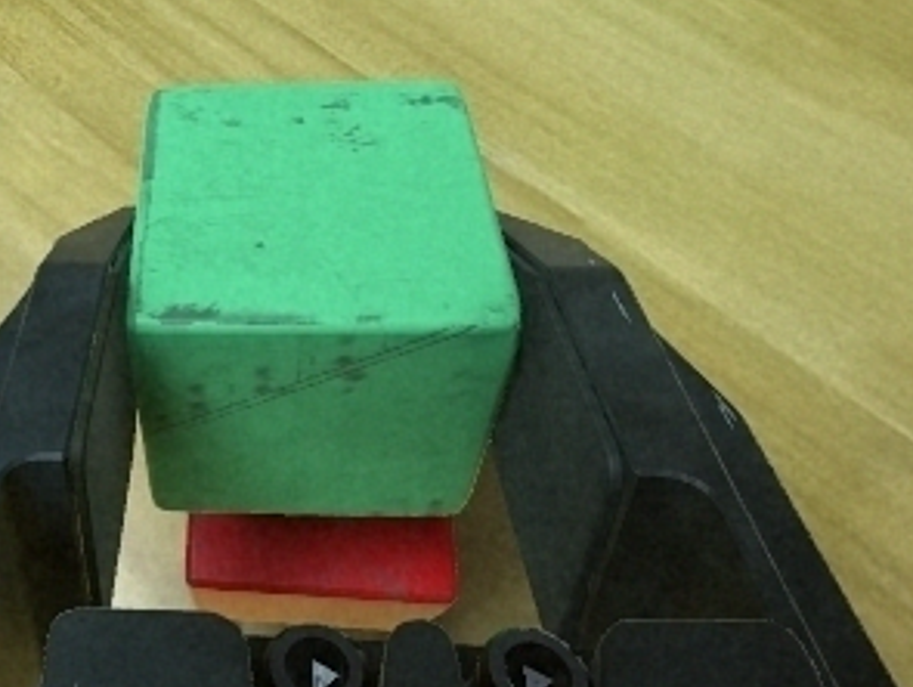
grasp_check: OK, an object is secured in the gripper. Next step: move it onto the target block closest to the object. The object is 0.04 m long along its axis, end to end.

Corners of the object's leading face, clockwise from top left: [166, 281], [422, 280], [466, 522], [151, 516]
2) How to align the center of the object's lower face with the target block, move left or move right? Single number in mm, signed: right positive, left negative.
+5
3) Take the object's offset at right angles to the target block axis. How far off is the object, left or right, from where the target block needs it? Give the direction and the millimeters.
5 mm left
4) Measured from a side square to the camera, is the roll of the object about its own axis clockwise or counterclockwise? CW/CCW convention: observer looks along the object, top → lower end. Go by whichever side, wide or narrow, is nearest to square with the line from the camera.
Counterclockwise
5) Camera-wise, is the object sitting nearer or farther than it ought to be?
farther
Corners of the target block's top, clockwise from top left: [195, 332], [441, 341], [462, 603], [182, 586]
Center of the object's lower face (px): [299, 387]
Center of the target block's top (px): [318, 457]
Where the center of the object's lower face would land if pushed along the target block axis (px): [293, 422]
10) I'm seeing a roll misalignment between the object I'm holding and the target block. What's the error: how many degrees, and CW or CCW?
2° CCW
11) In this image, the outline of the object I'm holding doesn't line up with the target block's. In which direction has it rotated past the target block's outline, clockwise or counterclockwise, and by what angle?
Counterclockwise, 2°.
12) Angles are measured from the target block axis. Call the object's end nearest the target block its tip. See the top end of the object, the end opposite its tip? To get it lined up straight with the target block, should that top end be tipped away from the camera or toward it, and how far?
Toward the camera, 15 degrees.
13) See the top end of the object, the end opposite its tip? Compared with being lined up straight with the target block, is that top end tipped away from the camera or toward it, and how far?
Away from the camera, 15 degrees.
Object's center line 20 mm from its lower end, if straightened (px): [306, 335]
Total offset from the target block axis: 7 mm
